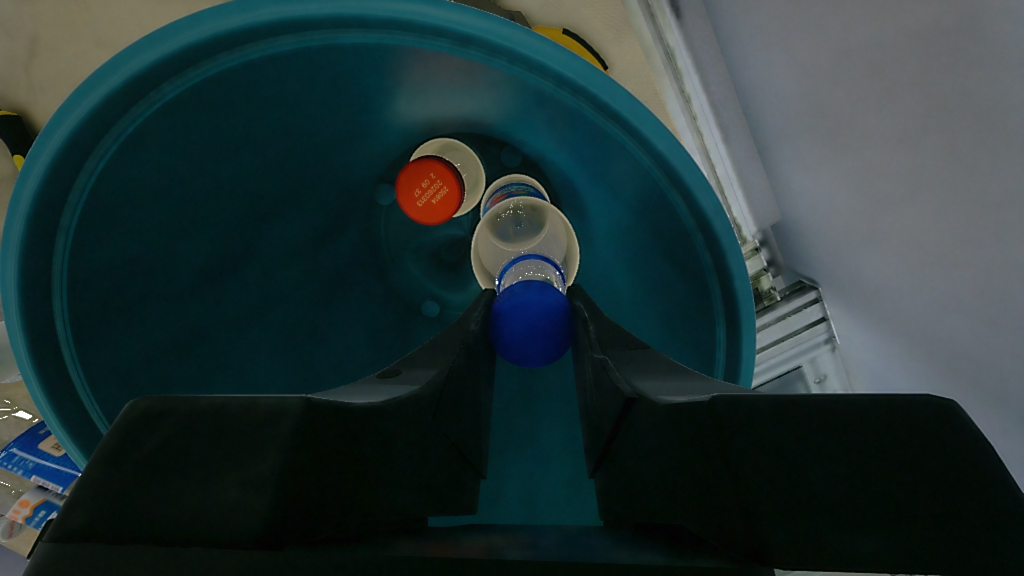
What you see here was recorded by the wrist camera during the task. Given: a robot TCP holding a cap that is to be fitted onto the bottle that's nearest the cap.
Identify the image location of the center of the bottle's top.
x=533, y=299
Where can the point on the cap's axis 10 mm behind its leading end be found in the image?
x=531, y=330
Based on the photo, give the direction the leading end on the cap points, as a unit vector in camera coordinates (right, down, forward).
[0.04, -0.37, 0.93]
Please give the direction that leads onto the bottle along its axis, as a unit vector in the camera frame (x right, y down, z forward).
[-0.03, -0.38, 0.92]
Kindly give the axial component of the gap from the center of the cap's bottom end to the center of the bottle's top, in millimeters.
15
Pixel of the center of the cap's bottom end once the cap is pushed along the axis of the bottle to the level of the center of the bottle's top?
x=528, y=301
